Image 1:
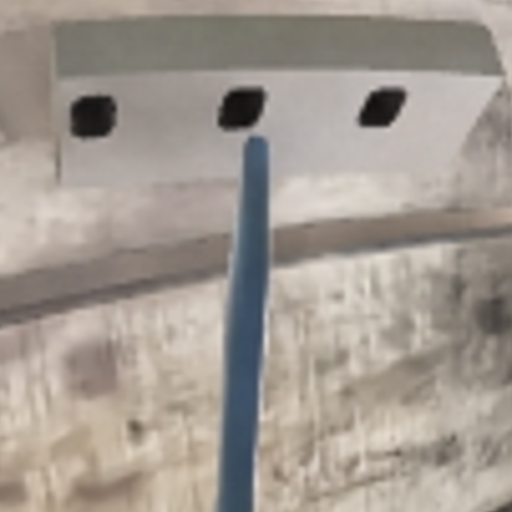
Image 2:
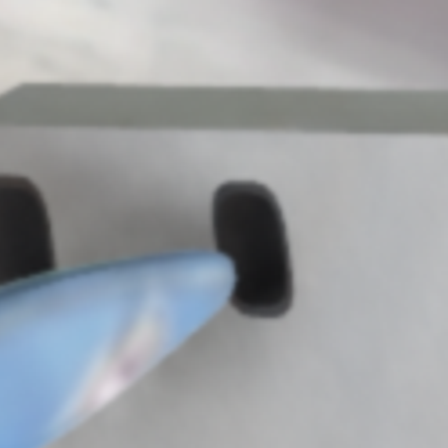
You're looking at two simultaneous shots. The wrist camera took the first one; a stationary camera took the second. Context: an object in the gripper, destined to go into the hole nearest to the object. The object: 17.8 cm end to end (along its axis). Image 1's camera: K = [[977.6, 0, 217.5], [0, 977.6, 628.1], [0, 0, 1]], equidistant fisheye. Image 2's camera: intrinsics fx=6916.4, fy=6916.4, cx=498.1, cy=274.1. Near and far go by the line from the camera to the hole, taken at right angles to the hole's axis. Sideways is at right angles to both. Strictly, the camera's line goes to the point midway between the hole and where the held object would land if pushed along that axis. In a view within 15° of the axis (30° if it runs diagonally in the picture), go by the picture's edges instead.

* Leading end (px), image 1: (256, 136)
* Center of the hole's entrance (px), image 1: (241, 109)
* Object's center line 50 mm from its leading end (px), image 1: (244, 337)
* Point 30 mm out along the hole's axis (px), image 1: (264, 218)
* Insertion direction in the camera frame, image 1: [-0.15, -0.98, 0.10]
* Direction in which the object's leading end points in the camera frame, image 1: [0.06, -0.99, 0.10]
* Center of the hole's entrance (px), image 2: (252, 249)
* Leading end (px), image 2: (228, 267)
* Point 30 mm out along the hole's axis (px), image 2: (115, 328)
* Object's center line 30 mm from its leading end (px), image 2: (48, 353)
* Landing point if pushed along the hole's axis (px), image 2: (265, 246)
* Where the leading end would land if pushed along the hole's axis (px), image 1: (250, 107)

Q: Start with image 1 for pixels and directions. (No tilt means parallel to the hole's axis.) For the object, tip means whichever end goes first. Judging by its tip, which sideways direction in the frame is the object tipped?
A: Right

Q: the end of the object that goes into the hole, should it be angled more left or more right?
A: left

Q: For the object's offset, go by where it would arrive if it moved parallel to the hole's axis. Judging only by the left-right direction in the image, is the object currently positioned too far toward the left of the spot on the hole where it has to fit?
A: No

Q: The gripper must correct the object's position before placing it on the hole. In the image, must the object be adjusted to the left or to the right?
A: To the left

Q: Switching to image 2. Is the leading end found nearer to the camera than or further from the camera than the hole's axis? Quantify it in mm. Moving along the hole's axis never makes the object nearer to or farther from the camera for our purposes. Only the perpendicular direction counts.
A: Nearer, 1.9 mm

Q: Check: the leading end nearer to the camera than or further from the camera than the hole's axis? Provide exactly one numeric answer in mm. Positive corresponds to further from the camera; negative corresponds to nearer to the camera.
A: -1.9
